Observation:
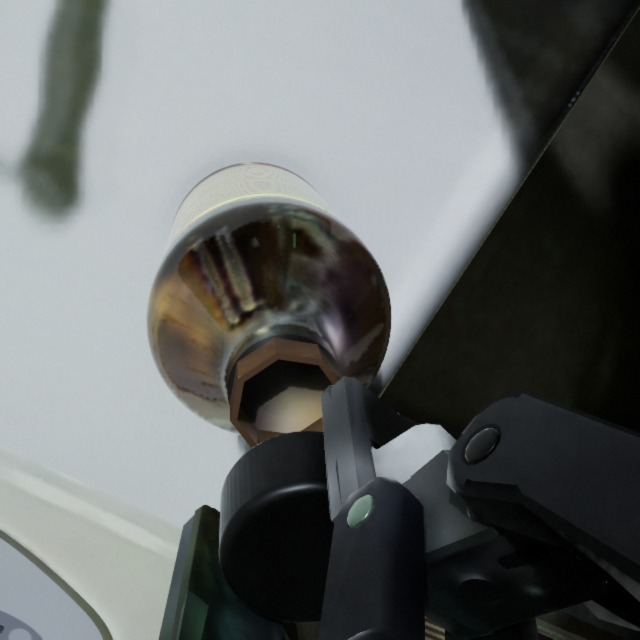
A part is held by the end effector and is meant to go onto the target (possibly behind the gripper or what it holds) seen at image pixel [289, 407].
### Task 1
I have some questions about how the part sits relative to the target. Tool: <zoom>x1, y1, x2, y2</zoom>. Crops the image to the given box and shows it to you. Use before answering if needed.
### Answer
<zoom>120, 260, 430, 570</zoom>
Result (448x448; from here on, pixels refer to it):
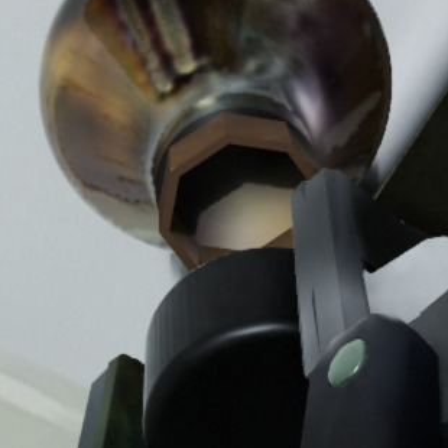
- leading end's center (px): [267, 348]
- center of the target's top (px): [244, 213]
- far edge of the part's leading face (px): [288, 439]
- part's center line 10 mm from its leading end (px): [272, 401]
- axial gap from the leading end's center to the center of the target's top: 25.1 mm
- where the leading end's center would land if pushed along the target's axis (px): [249, 260]
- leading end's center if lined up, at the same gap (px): [261, 294]

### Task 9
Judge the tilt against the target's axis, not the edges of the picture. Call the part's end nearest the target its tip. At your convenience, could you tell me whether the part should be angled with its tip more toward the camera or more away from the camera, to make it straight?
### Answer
Away

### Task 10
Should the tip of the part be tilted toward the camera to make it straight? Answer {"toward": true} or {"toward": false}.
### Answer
{"toward": false}

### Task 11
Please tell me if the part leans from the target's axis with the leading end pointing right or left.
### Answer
right

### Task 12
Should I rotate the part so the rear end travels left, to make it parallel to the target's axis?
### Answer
no

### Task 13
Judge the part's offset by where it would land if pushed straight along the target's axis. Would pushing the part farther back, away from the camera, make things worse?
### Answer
Yes

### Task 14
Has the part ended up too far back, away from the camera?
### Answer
Yes
